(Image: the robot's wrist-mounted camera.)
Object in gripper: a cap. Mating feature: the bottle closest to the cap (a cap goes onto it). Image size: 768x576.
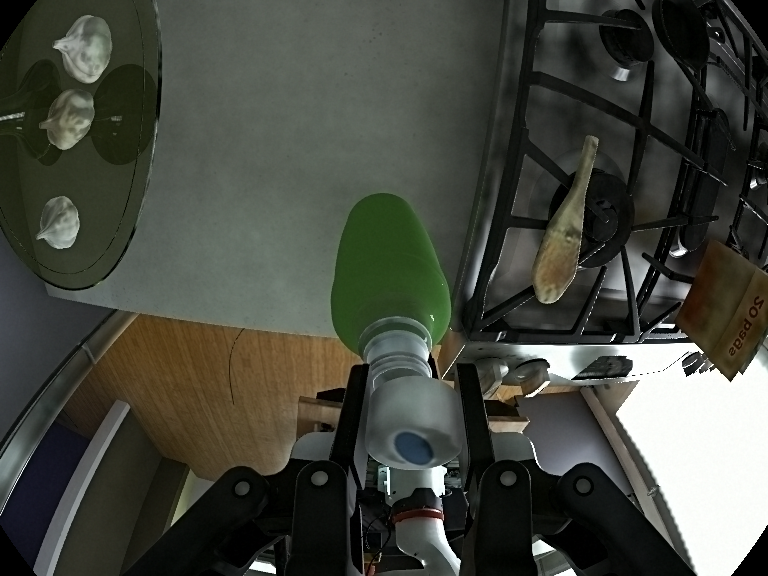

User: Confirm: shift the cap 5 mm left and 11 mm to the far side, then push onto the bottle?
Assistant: Not yet. Swing the cap's tail end 6° right, pivoting on its leading end. Then make that move, and guide it straight on.
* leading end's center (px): x=414, y=406
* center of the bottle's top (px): x=399, y=388
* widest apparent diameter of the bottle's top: 65 px
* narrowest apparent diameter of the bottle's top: 43 px
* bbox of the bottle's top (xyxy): [366, 365, 431, 408]
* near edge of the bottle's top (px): x=396, y=365
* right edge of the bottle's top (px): x=431, y=384
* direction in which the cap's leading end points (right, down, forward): [0.07, -0.50, 0.87]
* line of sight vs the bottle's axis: 48°
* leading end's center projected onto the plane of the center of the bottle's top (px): x=409, y=367
